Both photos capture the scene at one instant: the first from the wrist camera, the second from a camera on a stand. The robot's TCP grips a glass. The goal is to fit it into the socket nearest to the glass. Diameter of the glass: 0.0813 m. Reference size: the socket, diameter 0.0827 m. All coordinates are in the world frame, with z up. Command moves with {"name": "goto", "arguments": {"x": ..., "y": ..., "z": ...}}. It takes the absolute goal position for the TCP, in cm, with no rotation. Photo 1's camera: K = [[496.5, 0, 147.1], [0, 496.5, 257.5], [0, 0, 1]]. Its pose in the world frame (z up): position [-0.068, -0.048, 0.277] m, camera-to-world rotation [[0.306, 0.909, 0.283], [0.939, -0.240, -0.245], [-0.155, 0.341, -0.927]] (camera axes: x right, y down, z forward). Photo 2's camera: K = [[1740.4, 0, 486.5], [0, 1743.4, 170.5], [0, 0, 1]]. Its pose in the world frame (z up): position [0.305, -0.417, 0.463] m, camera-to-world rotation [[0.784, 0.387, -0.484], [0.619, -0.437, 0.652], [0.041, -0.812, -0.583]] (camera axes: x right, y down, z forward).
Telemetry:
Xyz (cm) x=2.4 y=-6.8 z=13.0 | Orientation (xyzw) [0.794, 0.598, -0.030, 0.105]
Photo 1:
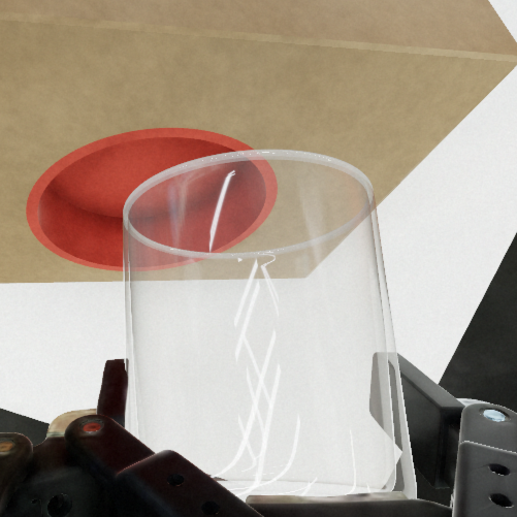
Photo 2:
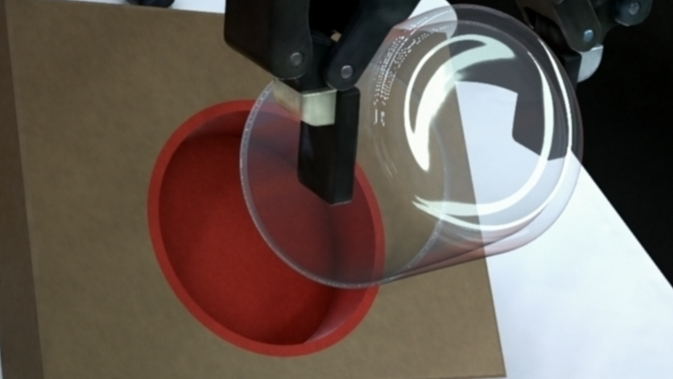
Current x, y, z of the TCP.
x=2.4 y=-6.8 z=13.0
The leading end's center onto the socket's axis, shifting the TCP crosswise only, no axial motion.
{"name": "goto", "arguments": {"x": 2.5, "y": -10.0, "z": 12.9}}
